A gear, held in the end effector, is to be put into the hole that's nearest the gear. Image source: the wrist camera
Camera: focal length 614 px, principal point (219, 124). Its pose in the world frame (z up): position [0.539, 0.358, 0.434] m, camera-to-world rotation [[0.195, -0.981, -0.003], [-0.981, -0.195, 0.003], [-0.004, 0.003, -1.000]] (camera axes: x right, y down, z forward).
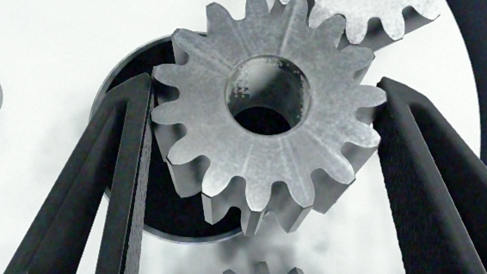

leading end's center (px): (259, 139)
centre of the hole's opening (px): (193, 138)
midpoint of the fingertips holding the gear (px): (263, 88)
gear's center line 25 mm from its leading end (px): (267, 97)
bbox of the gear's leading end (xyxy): [162, 51, 356, 236]
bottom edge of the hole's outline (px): (193, 244)
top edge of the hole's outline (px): (193, 32)
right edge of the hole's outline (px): (299, 138)
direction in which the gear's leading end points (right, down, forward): [0.00, 0.32, 0.95]
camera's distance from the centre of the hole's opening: 14.6 cm
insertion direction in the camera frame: [0.00, 0.00, 1.00]

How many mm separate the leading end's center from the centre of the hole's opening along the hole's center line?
Hard to tell from nearly end-on: roughly 3 to 19 mm. A side view would help.
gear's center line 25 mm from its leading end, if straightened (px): (267, 143)

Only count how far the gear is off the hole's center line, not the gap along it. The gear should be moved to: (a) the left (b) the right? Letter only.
a

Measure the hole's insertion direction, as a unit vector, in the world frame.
[0.00, 0.00, -1.00]

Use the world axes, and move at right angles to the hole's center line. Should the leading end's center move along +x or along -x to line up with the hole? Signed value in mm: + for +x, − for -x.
-3.0

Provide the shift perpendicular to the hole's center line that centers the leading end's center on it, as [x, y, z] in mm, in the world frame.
[-3.0, 14.5, 0.0]

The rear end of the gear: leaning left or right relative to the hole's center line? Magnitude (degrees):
0°

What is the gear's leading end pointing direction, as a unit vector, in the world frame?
[-0.32, -0.06, -0.95]

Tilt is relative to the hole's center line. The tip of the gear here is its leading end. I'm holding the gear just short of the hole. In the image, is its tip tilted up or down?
Down

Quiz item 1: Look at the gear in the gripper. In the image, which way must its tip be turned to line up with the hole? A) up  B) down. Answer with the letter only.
A
